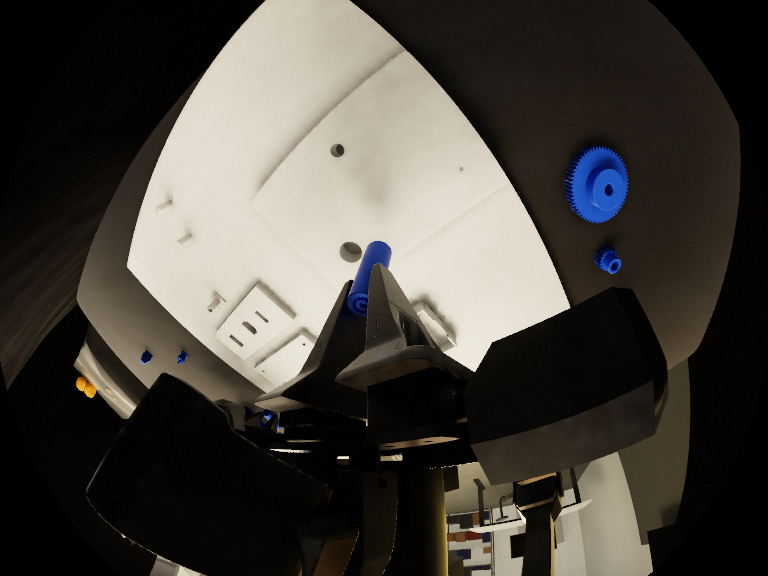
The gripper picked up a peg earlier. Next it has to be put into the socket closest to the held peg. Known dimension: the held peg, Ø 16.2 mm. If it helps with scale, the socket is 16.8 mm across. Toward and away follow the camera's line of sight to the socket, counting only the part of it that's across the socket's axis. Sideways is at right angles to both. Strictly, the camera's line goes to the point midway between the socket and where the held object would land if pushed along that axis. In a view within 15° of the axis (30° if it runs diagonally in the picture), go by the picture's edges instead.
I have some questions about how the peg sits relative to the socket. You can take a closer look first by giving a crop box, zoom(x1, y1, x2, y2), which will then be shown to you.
zoom(290, 170, 440, 320)
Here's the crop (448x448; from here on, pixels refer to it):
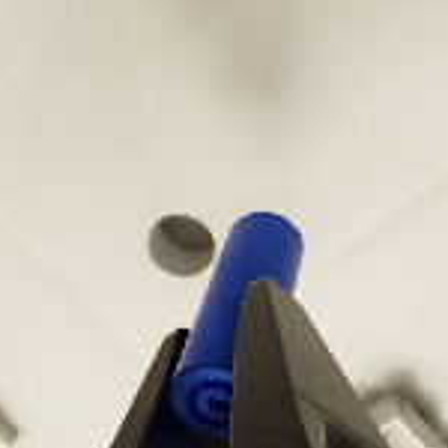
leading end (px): [265, 244]
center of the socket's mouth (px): [180, 246]
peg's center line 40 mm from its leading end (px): [227, 369]
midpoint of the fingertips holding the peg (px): [232, 322]
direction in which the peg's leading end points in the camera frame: [0.14, -0.63, 0.76]
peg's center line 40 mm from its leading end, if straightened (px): [238, 350]
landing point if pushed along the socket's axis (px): [276, 201]
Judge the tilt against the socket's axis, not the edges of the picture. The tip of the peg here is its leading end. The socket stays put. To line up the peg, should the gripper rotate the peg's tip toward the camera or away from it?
Rotate the tip 6° away from the camera.
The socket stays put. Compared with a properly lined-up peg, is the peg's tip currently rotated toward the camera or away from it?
The tip is rotated 6° toward the camera.
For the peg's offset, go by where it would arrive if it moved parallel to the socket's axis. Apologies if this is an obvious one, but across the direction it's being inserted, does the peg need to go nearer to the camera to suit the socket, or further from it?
further
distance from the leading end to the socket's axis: 26.5 mm
